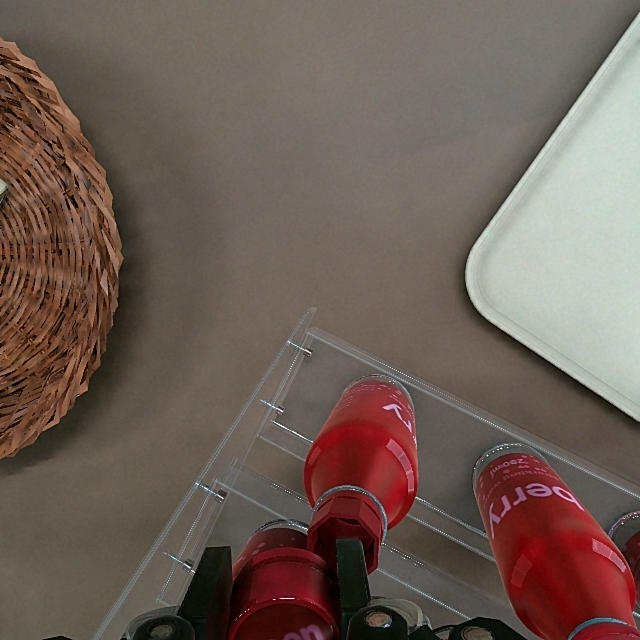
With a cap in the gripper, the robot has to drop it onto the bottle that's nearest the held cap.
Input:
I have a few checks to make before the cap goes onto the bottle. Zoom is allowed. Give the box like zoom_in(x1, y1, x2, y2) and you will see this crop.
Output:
zoom_in(190, 370, 460, 640)
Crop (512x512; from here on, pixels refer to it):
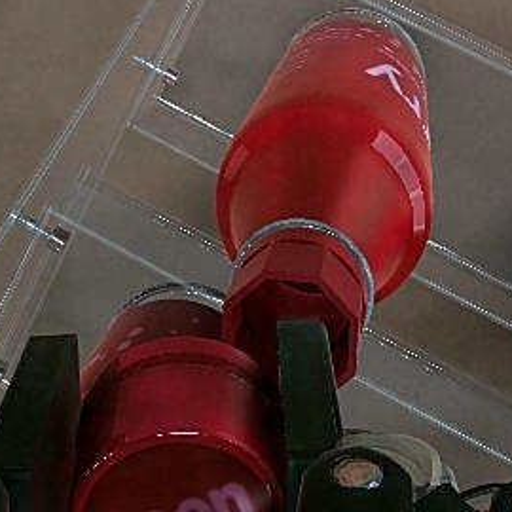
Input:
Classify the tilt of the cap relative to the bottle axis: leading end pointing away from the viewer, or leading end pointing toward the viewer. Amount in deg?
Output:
5° toward
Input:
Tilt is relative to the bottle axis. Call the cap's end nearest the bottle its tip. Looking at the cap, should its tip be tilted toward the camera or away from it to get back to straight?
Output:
away
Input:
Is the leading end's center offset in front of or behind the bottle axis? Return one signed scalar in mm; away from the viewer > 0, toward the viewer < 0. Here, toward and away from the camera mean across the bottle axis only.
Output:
4.3
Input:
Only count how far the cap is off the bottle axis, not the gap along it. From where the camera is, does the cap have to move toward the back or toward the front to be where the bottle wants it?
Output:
front
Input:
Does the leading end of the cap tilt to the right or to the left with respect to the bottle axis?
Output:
left
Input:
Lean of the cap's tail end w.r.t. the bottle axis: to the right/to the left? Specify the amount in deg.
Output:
13° right
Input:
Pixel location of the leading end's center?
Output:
[183, 428]
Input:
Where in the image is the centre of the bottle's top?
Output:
[288, 339]
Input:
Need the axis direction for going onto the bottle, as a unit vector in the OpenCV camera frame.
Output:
[0.16, -0.06, 0.99]
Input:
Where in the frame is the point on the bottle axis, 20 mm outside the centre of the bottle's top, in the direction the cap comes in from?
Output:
[272, 404]
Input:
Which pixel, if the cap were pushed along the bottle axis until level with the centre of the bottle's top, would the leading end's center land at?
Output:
[218, 339]
